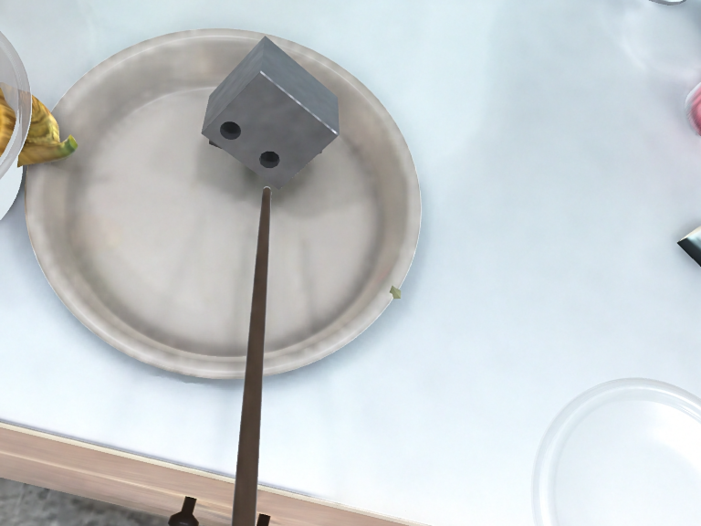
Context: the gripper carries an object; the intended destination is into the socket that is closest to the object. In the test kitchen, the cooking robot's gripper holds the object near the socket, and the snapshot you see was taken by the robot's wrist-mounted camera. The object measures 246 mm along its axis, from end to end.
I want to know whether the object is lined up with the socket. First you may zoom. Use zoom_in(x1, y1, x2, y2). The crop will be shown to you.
zoom_in(220, 130, 340, 250)
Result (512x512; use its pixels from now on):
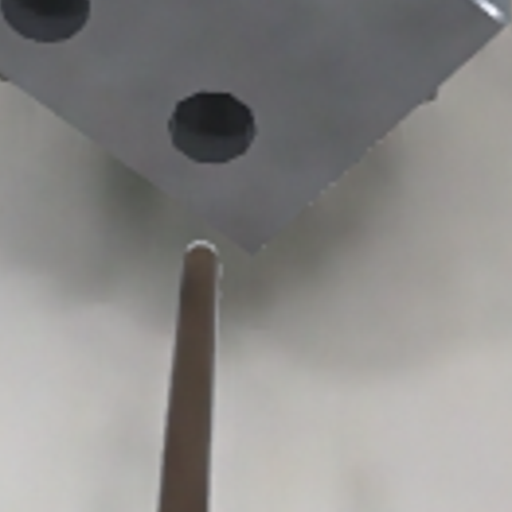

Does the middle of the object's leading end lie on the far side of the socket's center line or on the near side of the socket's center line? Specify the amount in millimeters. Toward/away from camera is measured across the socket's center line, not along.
far side, 2 mm

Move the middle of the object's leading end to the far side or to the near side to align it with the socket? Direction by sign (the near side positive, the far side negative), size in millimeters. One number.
+2

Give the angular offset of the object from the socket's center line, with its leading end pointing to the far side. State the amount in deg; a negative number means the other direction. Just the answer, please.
-3

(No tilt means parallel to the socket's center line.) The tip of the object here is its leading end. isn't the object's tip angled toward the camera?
yes
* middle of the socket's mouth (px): (212, 127)
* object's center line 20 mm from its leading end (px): (192, 377)
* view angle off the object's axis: 39 degrees
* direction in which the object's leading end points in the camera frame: [-0.04, -0.71, 0.71]

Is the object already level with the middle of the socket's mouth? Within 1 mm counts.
no
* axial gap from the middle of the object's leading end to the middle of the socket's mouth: 21 mm
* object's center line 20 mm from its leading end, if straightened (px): (191, 369)
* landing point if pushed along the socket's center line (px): (211, 141)
